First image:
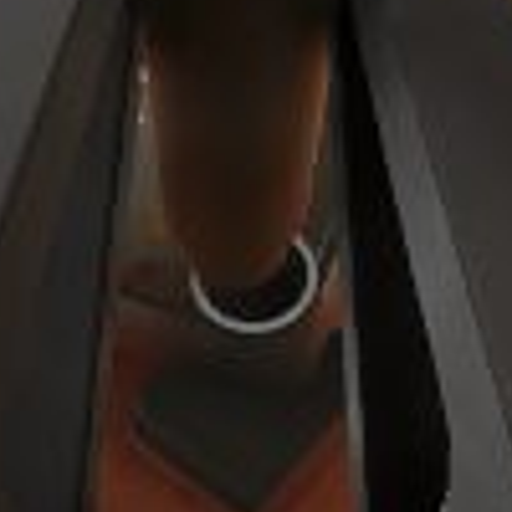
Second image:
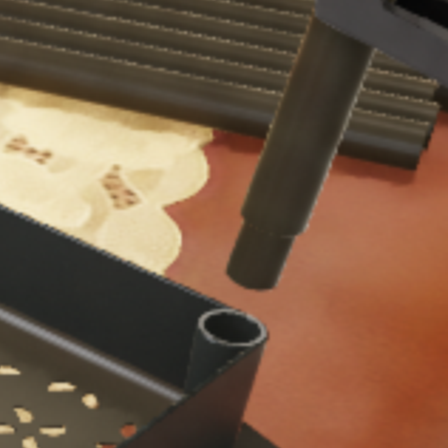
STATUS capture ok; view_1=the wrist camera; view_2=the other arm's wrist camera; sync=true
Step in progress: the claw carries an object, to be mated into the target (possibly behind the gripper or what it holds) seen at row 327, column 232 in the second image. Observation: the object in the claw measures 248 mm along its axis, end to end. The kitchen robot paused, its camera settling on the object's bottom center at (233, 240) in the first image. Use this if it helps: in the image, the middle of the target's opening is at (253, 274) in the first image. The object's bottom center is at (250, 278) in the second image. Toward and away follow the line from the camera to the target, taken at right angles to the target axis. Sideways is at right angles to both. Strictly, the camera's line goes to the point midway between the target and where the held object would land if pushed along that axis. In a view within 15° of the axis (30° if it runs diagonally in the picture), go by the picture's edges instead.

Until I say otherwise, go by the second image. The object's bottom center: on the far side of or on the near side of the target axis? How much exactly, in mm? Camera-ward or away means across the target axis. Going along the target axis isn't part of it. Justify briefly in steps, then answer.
The second image: bottom at (250, 278), target at (232, 327)
The first image: bottom at (233, 240), target at (253, 274)
Let g be the gap along the axis, d the offset away from the second image's camera, and s the offset to the right in the second image
s ≈ 1.5 mm
In the second image it looks 13.3 mm out along the axis: 0.85 g + 0.53 d = 13.3
In the first image it looks -1.8 mm across the axis (right is positive): 0.99 d - 0.11 s = -1.8
Solving: g = 16.7 mm, d = -1.7 mm
Answer: 1.7 mm to the near side
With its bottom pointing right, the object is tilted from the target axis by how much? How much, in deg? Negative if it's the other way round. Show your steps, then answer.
Bottom at (250, 278)
50 mm back along its center line: (316, 103)
If it were straight, that would be at (294, 104)
The difference has a component of 21.4 px right
At about 4.3 px/mm, that's 21.4 / 4.3 = 5.0 mm
Its tail end leans asin(5.0 / 50) = 6° that way, so its bottom points left
Answer: -6
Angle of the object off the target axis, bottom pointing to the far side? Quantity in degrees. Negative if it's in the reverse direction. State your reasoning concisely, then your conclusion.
Bottom at (250, 278)
50 mm back along its center line: (316, 103)
If it were straight, that would be at (294, 104)
The difference has a component of 6.5 px to the far side
At about 1.89 px/mm, that's 6.5 / 1.89 = 3.4 mm
Its tail end leans asin(3.4 / 50) = 4° that way, so its bottom points to the near side
Answer: -4
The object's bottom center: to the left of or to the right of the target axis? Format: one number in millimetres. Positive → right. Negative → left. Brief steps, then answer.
Bottom at (250, 278), target at (232, 327)
Gap along the axis ≈ 16.7 mm
Pushed straight in, it lands at (237, 332)
Its miss has a component of 6.0 px right
Scale that way ≈ 3.99 px/mm
Offset = 6.0 / 3.99 = 1.5 mm
Answer: 1.5
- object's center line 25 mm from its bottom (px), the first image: (234, 177)
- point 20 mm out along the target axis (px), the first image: (244, 219)
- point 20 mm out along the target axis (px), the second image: (248, 262)
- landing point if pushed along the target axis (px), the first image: (242, 285)
